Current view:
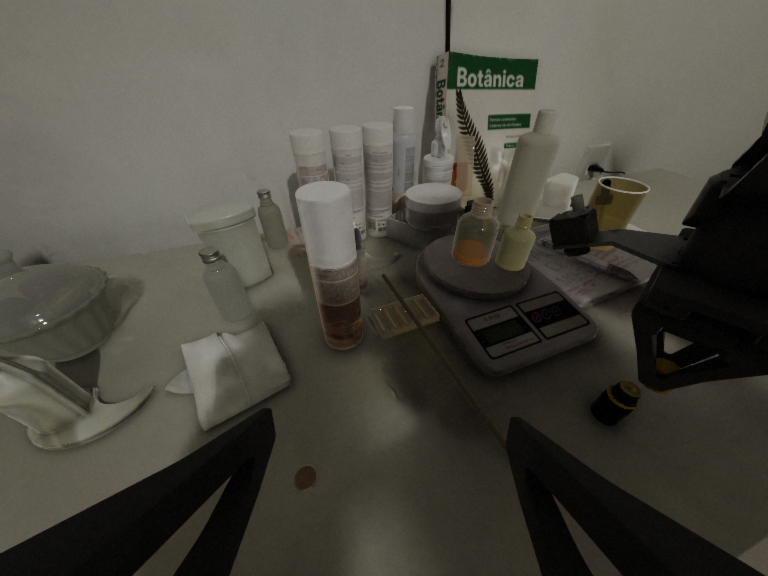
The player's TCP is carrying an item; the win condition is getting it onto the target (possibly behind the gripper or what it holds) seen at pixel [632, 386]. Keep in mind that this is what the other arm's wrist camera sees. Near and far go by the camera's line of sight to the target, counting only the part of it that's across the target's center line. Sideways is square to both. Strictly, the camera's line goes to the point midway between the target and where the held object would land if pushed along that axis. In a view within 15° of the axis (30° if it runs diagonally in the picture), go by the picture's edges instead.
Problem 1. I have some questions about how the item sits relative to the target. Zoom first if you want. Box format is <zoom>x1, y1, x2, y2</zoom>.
<zoom>600, 320, 700, 420</zoom>
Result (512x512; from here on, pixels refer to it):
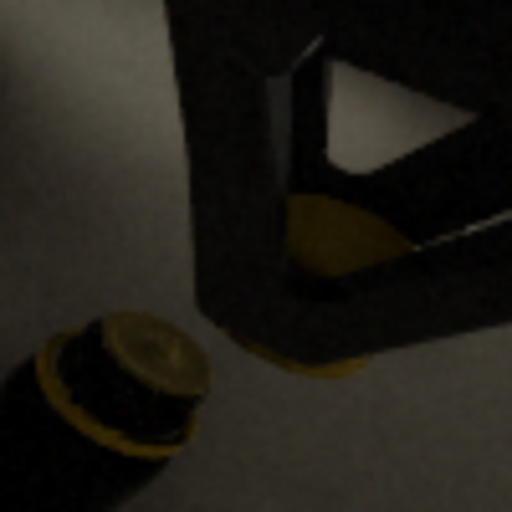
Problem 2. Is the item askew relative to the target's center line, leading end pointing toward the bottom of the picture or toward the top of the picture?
down
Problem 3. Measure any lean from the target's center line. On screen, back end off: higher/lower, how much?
Higher, 3°
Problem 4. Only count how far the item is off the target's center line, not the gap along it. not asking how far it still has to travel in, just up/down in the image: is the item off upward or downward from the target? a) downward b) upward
a
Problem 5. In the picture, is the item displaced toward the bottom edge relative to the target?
Yes
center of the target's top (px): (167, 341)
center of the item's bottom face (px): (278, 316)
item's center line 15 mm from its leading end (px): (332, 258)
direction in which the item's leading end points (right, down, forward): [0.04, 0.78, 0.62]
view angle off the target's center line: 48°
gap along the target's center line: 18.7 mm
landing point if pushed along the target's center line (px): (209, 378)
